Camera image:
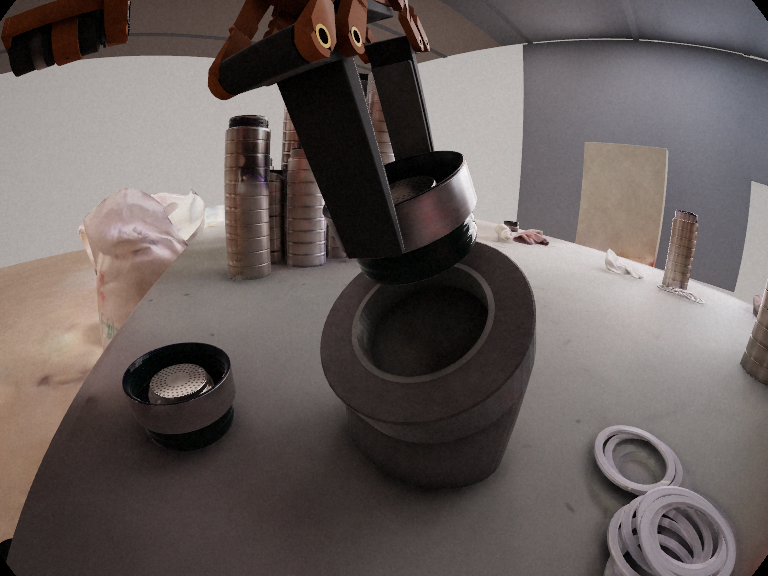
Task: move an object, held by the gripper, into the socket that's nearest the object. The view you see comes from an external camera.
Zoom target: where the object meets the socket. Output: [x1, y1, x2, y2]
[240, 120, 580, 460]
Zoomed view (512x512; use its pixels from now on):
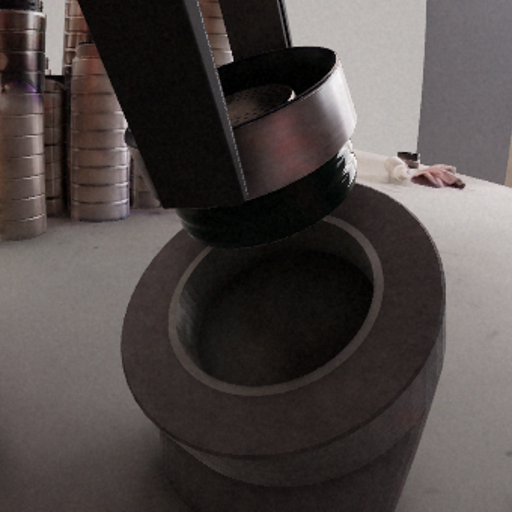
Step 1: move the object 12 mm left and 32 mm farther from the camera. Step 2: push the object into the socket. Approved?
Not yet. That move goes the wrong way. Tilt the object's back end 10° closer to the camera, pivoting on its leading end. Move the object 12 mm left and 32 mm closer to the camera. Then push it straight in.
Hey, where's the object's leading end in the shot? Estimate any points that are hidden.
[268, 191]
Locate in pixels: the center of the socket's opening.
[270, 292]
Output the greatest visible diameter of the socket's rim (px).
207
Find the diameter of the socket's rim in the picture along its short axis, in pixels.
157
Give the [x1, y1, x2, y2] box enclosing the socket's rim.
[176, 217, 373, 385]
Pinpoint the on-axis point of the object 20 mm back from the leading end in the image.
[247, 138]
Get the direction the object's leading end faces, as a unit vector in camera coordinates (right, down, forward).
[0.37, 0.76, 0.54]
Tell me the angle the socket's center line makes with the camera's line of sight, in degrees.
41
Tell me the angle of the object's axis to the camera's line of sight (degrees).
62
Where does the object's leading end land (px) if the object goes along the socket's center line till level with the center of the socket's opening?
[277, 211]
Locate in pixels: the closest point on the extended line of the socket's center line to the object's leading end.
[260, 271]
